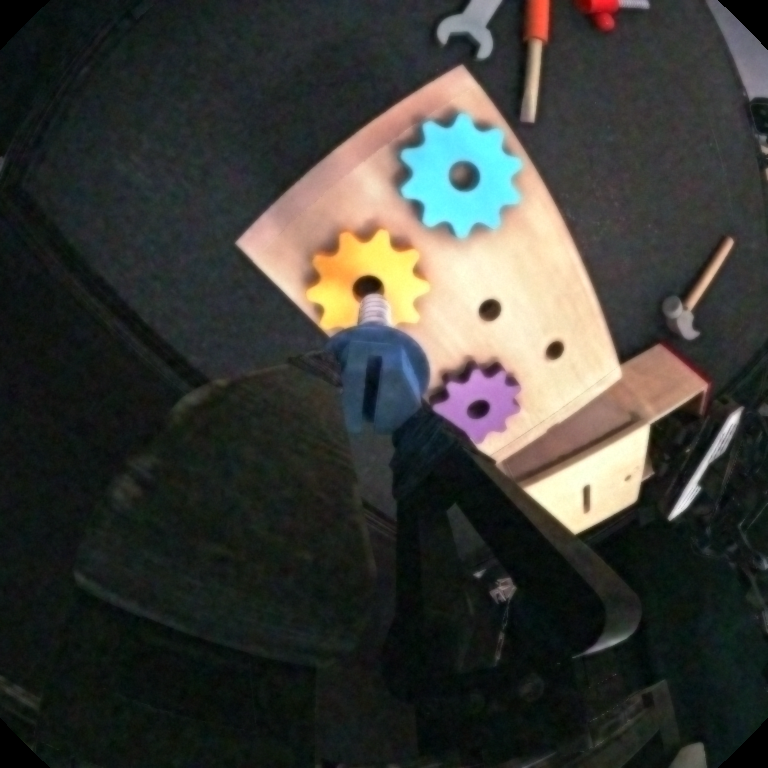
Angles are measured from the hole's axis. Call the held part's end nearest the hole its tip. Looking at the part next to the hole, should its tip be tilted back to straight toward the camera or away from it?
Its tip should be tilted back away from the camera.

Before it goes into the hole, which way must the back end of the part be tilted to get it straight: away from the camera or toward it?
The back end must be tilted 4.1° toward the camera.

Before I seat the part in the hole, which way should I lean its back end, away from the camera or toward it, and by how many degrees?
Toward the camera, by 4.1 degrees.

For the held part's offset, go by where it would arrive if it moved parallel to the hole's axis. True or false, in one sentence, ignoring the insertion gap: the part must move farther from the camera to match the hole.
False, it must not move farther from the camera.

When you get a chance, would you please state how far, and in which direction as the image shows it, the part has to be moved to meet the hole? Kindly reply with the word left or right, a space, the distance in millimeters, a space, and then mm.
left 1.3 mm

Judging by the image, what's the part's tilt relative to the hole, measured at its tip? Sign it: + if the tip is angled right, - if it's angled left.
6.3°

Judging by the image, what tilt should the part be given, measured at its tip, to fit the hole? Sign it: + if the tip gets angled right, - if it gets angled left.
-6.3°
